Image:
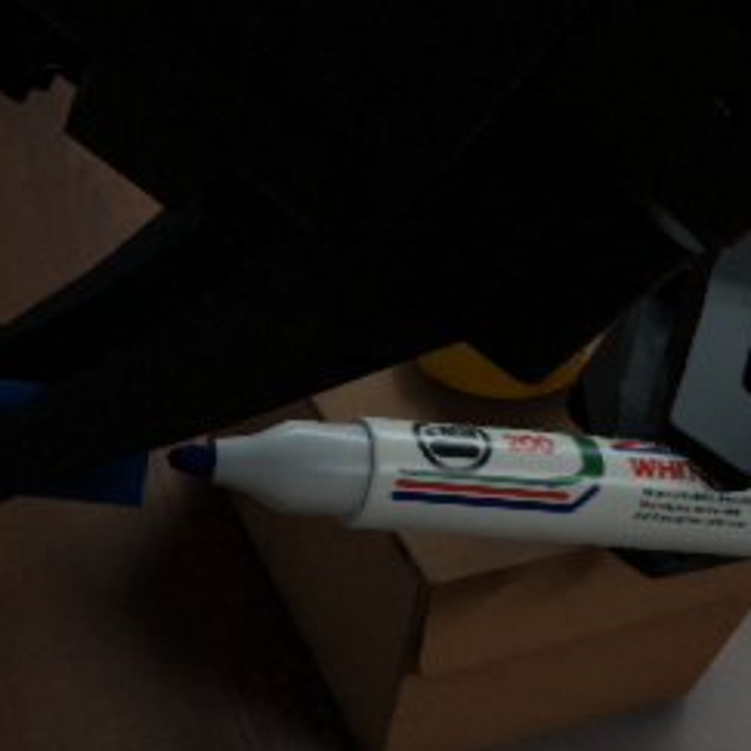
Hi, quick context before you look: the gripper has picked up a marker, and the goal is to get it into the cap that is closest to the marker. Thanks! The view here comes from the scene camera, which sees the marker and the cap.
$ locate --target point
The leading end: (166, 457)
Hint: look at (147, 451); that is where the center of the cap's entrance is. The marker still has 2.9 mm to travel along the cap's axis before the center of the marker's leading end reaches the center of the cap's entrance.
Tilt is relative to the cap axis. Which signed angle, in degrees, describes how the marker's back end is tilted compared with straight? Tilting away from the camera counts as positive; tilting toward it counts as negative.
+13°
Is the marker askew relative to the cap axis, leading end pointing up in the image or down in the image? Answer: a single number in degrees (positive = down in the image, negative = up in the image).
1
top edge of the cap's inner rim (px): (151, 400)
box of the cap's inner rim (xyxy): [142, 400, 151, 501]
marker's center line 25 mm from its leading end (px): (334, 471)
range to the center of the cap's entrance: 14.0 cm
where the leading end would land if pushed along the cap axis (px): (146, 455)
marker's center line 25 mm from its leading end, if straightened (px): (344, 473)
